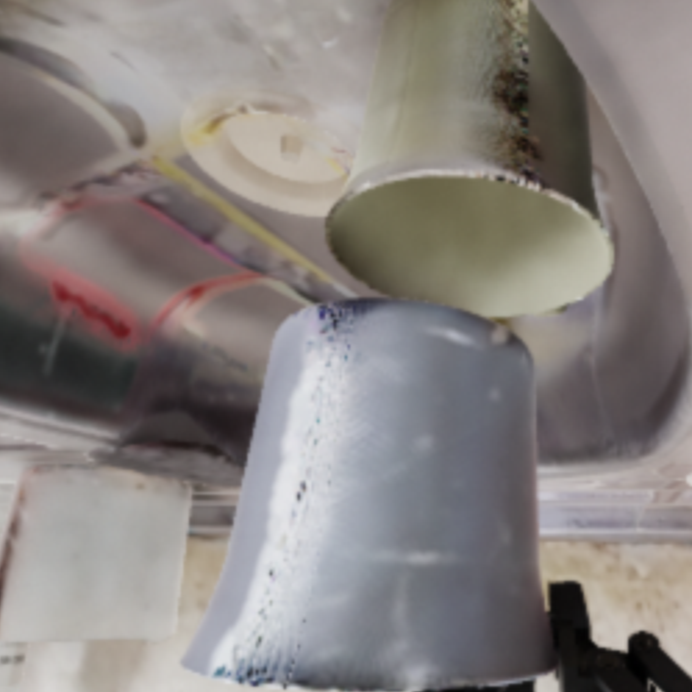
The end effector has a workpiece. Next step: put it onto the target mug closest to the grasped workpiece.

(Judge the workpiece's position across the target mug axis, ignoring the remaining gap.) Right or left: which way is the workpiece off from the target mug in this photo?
It's off to the left.
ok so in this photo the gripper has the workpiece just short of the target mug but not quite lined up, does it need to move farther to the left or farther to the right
farther to the right
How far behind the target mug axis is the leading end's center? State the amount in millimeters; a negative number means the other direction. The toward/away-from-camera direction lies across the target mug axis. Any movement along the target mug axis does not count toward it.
-12.6
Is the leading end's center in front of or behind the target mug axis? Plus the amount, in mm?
12.6 mm in front
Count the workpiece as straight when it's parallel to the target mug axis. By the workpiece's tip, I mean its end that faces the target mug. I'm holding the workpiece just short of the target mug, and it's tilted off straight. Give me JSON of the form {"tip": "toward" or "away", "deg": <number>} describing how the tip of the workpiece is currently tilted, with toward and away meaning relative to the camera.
{"tip": "toward", "deg": 1.9}
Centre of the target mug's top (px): [471, 260]
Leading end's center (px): [410, 338]
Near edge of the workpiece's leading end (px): [408, 292]
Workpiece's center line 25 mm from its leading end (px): [404, 425]
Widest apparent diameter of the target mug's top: 291 px
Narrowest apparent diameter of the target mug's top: 144 px
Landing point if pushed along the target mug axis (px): [419, 233]
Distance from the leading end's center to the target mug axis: 20.4 mm
